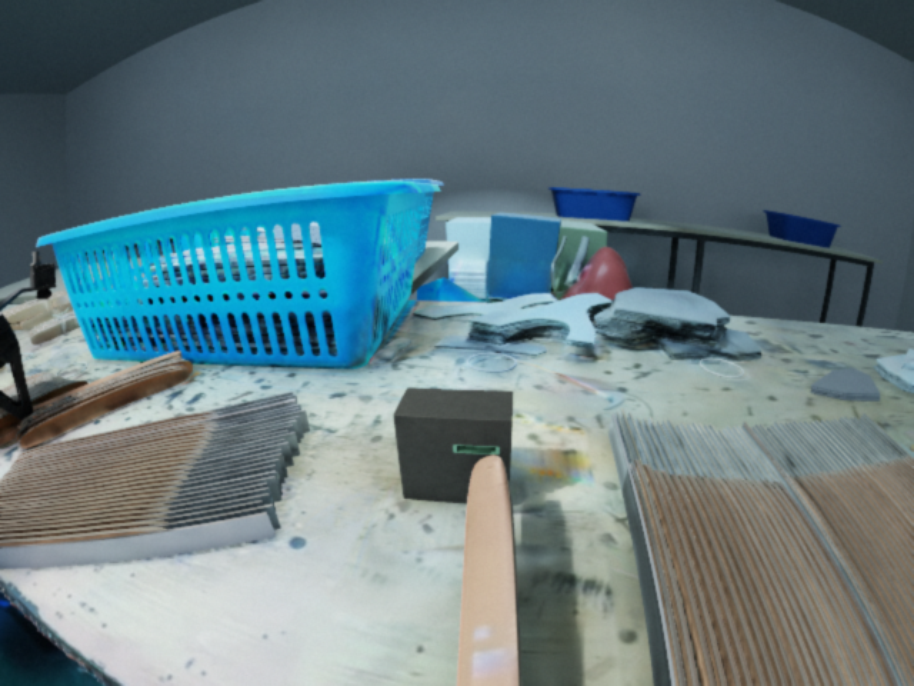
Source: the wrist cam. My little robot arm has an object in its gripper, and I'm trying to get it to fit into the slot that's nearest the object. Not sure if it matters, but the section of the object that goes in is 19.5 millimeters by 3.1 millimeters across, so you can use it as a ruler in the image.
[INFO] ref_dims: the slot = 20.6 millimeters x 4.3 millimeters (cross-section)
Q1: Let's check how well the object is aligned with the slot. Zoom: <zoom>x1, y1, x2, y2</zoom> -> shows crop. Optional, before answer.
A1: <zoom>410, 440, 560, 590</zoom>
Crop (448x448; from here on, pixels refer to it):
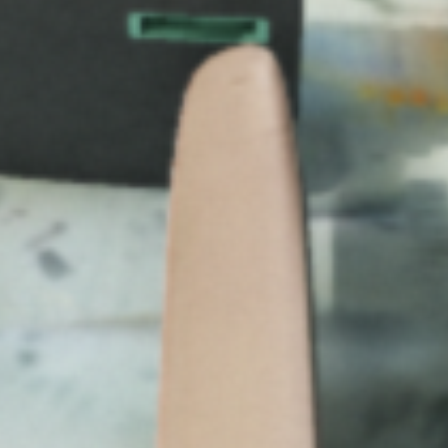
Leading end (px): (234, 55)
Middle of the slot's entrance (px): (198, 28)
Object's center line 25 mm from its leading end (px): (236, 157)
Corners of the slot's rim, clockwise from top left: (140, 16), (257, 21), (256, 41), (141, 35)
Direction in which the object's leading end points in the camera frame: [0.05, -0.42, 0.91]
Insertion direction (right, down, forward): [0.13, -0.35, 0.93]
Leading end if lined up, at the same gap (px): (194, 55)
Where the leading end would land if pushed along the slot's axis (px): (237, 28)
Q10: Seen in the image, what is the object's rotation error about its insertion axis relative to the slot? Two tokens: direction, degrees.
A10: anticlockwise 22
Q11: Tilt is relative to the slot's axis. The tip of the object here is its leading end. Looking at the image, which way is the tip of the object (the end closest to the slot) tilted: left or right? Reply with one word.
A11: left
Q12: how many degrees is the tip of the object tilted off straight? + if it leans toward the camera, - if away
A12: +4°
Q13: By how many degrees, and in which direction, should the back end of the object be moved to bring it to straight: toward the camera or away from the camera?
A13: 4°, toward the camera
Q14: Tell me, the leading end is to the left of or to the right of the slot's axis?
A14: Right
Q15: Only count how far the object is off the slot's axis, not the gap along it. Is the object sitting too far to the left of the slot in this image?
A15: No
